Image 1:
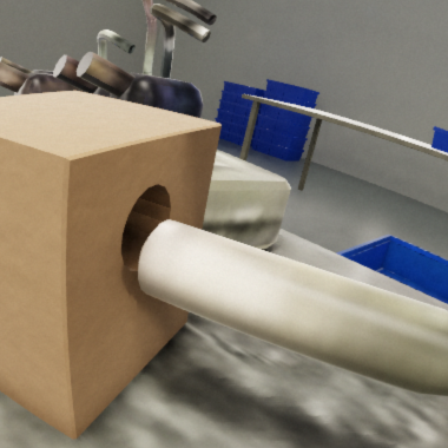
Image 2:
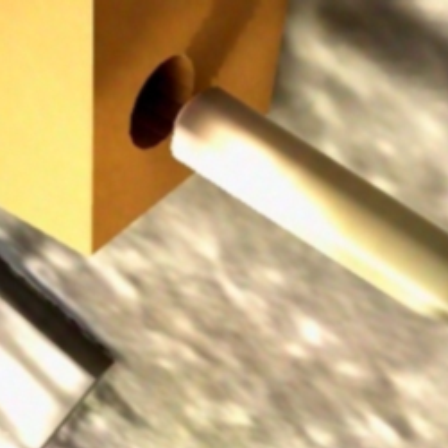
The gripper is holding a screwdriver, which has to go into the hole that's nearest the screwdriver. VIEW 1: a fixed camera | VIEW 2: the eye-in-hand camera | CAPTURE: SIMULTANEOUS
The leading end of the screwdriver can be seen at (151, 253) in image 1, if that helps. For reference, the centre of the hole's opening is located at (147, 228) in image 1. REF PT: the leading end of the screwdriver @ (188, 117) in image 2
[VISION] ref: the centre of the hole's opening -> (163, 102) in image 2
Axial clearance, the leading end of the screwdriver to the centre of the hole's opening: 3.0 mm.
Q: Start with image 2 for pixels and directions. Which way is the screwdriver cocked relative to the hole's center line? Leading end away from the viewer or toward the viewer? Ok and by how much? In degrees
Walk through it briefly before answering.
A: If it were straight, the screwdriver would be seen about 65° from end-on
It's seen about 66° from end-on
Its tail end leans 66 - 65 = 1° away from the viewer, so its leading end points toward the viewer
So: toward, 1°

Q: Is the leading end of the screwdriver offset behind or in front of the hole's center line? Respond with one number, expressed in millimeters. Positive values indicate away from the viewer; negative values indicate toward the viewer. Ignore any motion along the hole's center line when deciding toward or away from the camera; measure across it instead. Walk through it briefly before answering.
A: Image 2: leading end at (188, 117), hole at (163, 102)
Image 1: leading end at (151, 253), hole at (147, 228)
Let g be the gap along the axis, d the offset away from image 2's camera, and s the offset downward in image 2
s ≈ 0.0 mm
In image 2 it looks 4.6 mm out along the axis: 0.9 g + 0.44 d = 4.6
In image 1 it looks 4.0 mm across the axis (down is positive): 0.96 d - 0.26 s = 4.0
Solving: g = 3.1 mm, d = 4.2 mm
So: +4.2
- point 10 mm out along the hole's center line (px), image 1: (195, 245)
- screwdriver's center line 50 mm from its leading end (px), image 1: (429, 351)
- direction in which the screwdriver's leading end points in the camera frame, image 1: [-0.92, -0.30, 0.24]
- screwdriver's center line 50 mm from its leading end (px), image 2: (440, 277)
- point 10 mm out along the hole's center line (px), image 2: (215, 131)
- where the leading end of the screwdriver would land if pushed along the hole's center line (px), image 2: (173, 108)
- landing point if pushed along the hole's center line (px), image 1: (137, 248)
